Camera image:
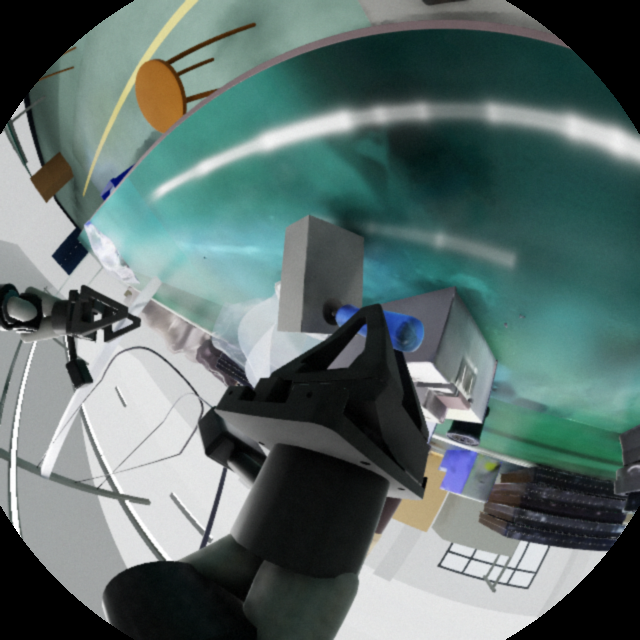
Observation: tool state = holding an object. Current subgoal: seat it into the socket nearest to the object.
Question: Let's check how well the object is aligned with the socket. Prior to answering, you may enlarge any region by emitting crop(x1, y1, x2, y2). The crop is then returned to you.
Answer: crop(290, 270, 390, 370)
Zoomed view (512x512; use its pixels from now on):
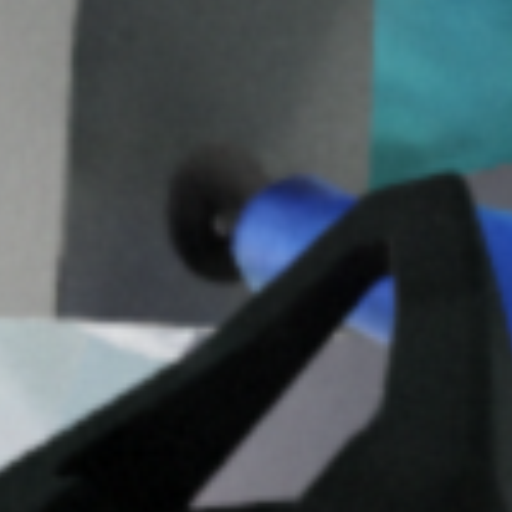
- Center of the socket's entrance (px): (222, 211)
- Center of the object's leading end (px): (223, 222)
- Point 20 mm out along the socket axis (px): (309, 207)
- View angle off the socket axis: 42 degrees
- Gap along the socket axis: 3 mm
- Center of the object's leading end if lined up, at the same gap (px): (233, 211)
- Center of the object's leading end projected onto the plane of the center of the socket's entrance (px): (213, 222)
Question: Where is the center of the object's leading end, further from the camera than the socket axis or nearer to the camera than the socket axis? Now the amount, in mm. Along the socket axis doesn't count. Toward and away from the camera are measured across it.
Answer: Nearer, 2 mm
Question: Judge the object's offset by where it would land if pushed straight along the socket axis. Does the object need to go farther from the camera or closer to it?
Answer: Farther from the camera, by 2 mm.
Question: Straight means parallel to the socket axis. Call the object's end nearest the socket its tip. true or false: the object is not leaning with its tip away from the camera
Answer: false
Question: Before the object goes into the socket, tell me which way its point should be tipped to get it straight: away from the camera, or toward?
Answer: Toward
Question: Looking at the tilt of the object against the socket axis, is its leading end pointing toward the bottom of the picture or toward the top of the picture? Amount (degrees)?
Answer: Up, 10 degrees
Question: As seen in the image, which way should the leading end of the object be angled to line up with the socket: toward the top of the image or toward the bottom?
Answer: bottom
